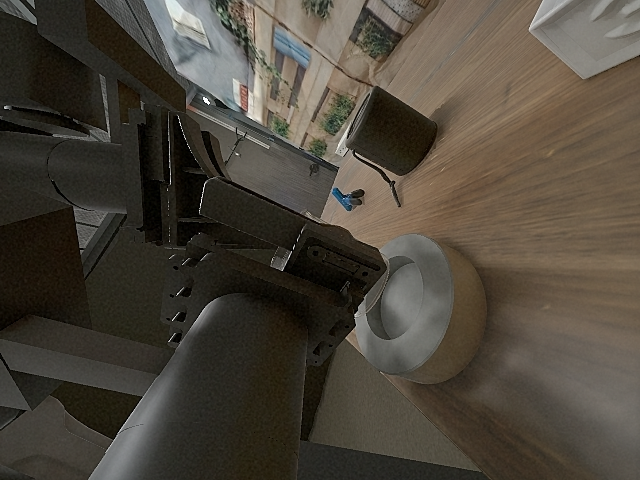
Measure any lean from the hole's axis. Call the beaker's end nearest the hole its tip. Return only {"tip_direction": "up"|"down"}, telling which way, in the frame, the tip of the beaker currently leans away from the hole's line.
{"tip_direction": "down"}
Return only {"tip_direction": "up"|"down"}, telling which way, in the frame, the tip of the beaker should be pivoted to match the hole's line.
{"tip_direction": "up"}
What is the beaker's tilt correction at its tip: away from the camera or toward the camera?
The tip needs 10.2° away from the camera.
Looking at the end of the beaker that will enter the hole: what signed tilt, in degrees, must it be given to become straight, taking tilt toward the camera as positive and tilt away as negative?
-10.2°
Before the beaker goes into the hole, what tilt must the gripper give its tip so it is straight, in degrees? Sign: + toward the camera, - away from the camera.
-10.2°
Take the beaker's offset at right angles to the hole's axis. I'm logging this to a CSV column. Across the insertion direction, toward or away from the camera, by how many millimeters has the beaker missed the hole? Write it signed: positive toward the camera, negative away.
-22.5
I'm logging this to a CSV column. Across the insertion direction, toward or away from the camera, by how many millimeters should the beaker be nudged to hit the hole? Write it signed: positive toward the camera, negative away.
22.5
